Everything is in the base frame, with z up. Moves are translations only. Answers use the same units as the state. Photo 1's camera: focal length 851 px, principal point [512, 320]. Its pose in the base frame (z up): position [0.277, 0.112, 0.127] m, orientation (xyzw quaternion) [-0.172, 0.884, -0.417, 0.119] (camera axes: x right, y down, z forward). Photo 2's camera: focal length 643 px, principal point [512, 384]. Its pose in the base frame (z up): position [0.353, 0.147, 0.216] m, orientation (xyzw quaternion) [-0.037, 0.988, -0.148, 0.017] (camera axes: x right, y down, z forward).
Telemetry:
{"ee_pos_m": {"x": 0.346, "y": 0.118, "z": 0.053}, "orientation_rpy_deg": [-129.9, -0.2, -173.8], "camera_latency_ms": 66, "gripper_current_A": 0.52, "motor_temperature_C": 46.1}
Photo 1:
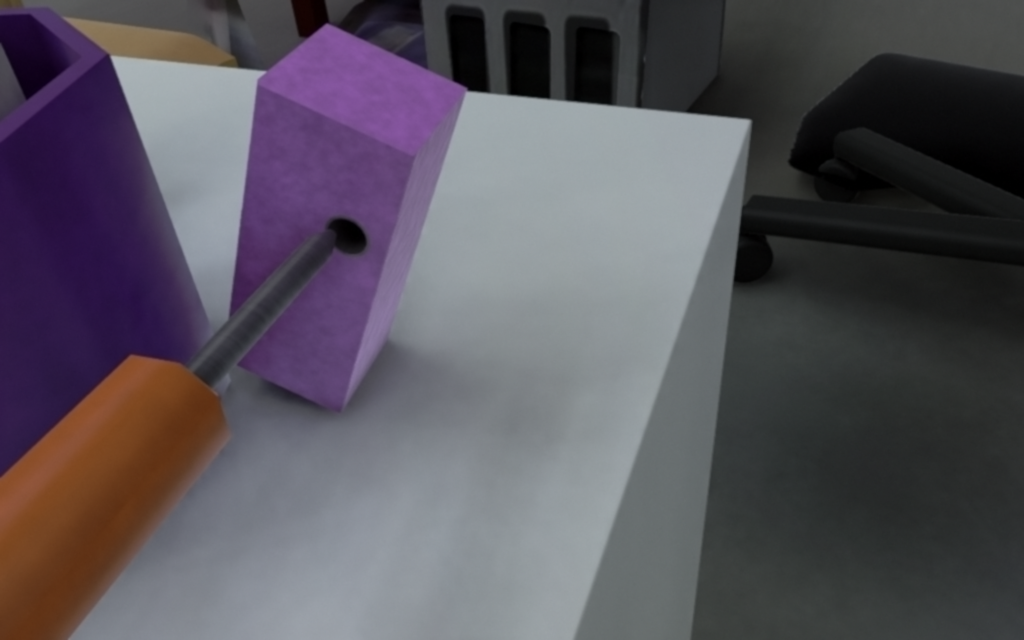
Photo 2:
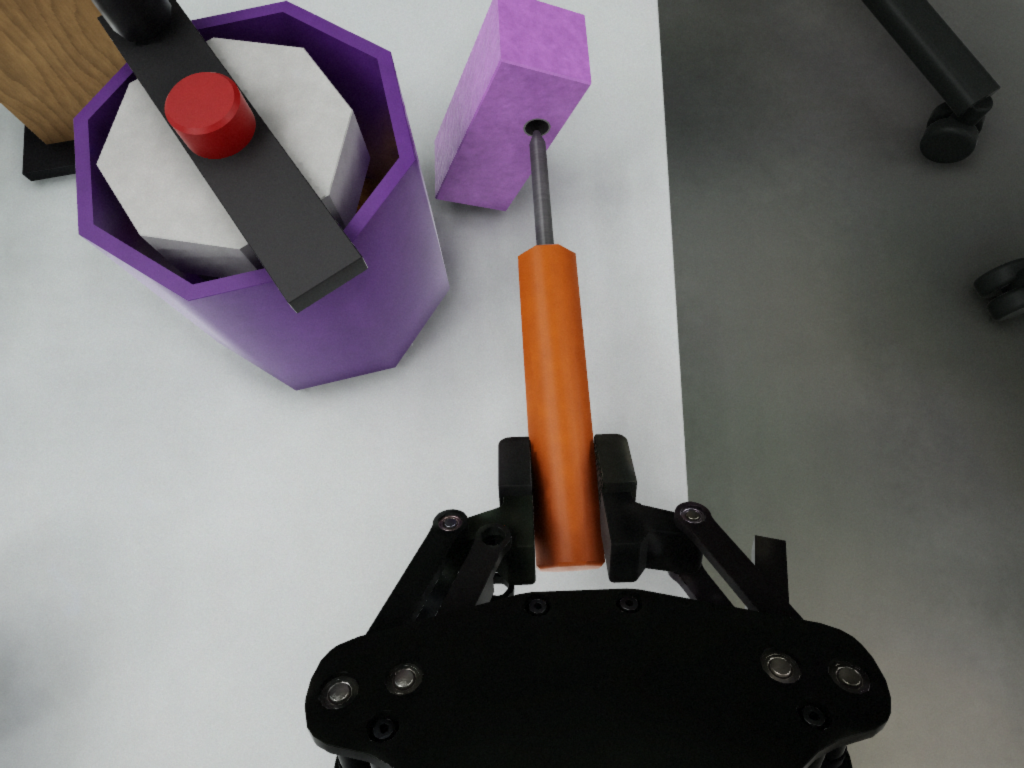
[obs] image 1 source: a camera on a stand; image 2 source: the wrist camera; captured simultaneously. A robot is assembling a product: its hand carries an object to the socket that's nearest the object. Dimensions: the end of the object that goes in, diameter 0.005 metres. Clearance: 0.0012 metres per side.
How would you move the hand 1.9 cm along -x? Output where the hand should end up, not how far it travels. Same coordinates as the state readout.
{"x": 0.327, "y": 0.118, "z": 0.053}
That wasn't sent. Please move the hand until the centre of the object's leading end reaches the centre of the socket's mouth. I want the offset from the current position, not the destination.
{"x": 0.000, "y": -0.004, "z": -0.003}
